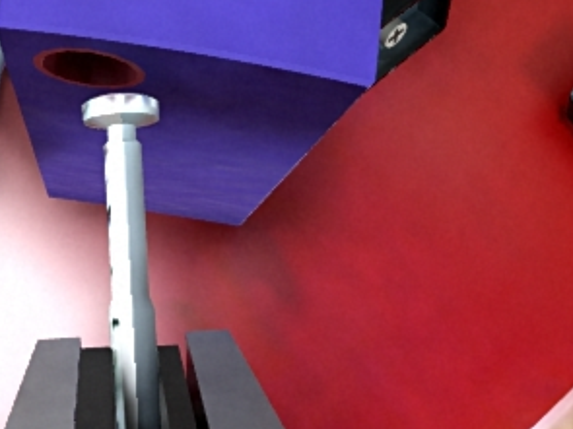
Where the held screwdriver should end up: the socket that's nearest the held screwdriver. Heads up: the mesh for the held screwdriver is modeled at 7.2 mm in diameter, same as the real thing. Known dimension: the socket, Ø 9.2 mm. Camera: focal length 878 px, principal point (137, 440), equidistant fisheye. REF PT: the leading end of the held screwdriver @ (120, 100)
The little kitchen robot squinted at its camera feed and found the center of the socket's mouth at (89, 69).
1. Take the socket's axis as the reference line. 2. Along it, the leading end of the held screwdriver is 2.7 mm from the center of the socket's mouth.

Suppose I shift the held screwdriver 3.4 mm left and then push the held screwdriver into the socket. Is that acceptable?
No. Tilt the held screwdriver's rear end 12° left and 3° closer to the camera, pivoting on its leading end. Then make that move, and guide it straight in.
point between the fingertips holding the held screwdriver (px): (136, 403)
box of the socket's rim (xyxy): [41, 51, 136, 85]
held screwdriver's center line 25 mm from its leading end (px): (133, 364)
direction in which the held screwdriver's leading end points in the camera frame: [-0.05, -0.99, -0.14]
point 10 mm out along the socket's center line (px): (72, 168)
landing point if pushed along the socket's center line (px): (124, 74)
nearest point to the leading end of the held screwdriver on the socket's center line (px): (84, 94)
